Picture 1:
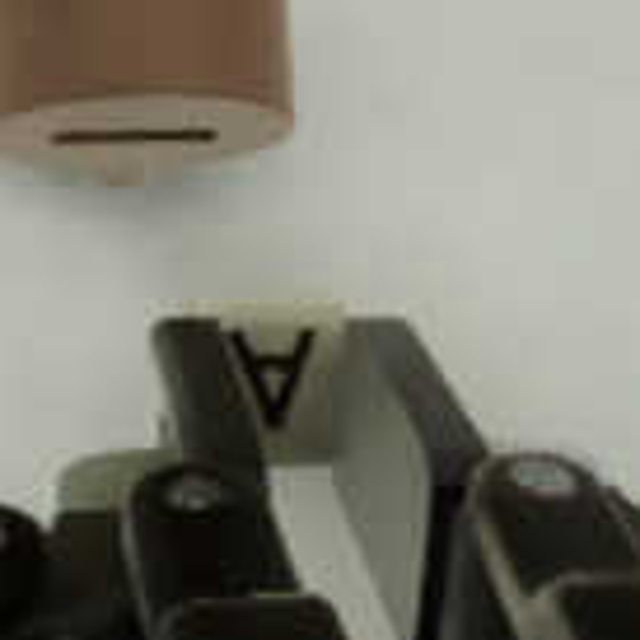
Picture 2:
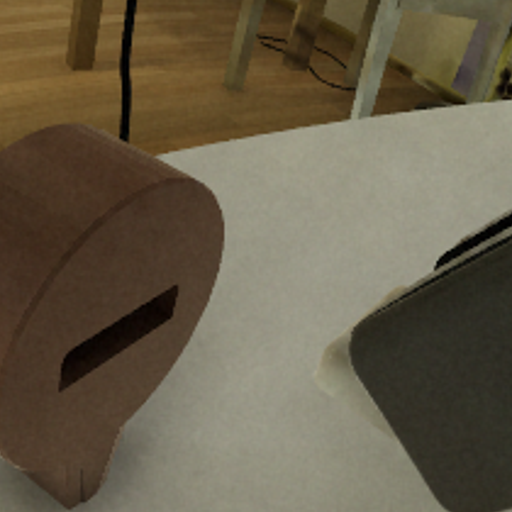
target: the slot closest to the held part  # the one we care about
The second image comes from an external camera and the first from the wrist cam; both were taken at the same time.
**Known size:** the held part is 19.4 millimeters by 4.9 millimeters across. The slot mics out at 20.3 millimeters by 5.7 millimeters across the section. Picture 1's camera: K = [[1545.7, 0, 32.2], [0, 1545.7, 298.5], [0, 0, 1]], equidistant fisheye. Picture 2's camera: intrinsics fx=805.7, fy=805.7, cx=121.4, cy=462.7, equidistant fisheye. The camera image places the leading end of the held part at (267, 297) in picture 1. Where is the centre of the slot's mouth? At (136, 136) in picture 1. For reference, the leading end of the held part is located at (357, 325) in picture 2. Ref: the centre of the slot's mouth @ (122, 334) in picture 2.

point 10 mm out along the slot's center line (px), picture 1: (139, 218)
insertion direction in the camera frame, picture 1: [-0.03, -0.99, 0.13]
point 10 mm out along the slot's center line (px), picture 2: (190, 381)
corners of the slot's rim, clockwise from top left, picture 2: (63, 354), (180, 281), (171, 317), (58, 393)
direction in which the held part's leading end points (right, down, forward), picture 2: [-0.74, -0.57, 0.36]
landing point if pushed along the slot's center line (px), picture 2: (206, 232)
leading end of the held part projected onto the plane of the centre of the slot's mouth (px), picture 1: (257, 117)
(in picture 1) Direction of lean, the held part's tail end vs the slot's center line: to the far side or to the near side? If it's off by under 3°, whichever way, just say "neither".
neither
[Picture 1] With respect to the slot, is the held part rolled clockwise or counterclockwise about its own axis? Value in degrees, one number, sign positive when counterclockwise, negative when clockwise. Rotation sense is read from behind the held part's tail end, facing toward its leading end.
1.0
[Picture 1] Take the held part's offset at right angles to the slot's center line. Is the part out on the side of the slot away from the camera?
No
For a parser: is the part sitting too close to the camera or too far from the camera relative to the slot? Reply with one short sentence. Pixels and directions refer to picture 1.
It is too close to the camera.
